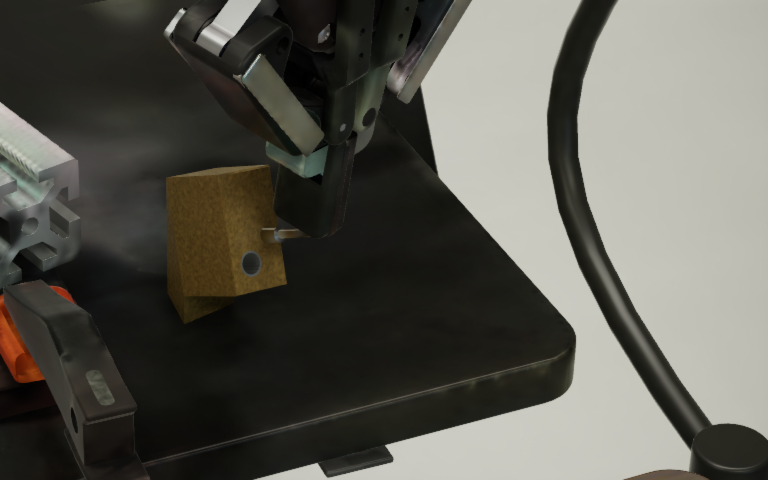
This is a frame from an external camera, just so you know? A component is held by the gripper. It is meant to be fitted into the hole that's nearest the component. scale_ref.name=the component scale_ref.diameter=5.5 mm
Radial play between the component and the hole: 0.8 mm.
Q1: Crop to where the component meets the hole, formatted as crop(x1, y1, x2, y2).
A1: crop(210, 150, 350, 290)
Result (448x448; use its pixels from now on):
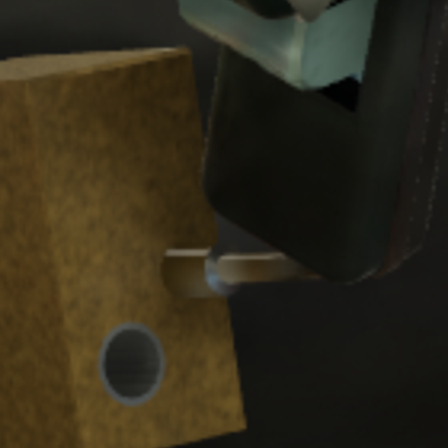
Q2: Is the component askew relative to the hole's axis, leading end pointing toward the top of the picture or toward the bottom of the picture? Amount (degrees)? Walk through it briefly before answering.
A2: Leading end at [178, 271]
10 mm back along its center line: [243, 267]
If it were straight, that would be at [238, 269]
The difference has a component of 1.6 px toward the top of the picture
At about 9.8 px/mm, that's 1.6 / 9.8 = 0.2 mm
Its back end leans asin(0.2 / 10) = 1° that way, so its leading end points toward the bottom of the picture
So: Down, 1°
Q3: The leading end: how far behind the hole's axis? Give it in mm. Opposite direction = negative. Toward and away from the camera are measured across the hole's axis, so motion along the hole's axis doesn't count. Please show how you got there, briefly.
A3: Leading end at [178, 271], hole at [131, 363]
Gap along the axis ≈ 0.8 mm
Pushed straight in, it lands at [173, 271]
Its miss has a component of 44.0 px away from the viewer
Scale that way ≈ 7.73 px/mm
Offset = 44.0 / 7.73 = 5.7 mm
So: 5.7
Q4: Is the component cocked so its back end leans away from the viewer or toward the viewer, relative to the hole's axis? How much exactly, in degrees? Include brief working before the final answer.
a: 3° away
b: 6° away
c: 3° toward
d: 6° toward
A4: If it were straight, the component would be seen about 38° from end-on
It's seen about 41° from end-on
Its back end leans 41 - 38 = 3° away from the viewer, so its leading end points toward the viewer
So: a
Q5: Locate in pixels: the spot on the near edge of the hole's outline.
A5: [103, 364]
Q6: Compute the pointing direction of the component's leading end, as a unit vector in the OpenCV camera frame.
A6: [-0.70, 0.03, 0.72]
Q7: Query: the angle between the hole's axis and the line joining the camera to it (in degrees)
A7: 37°
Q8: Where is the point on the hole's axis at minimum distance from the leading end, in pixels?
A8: [136, 363]
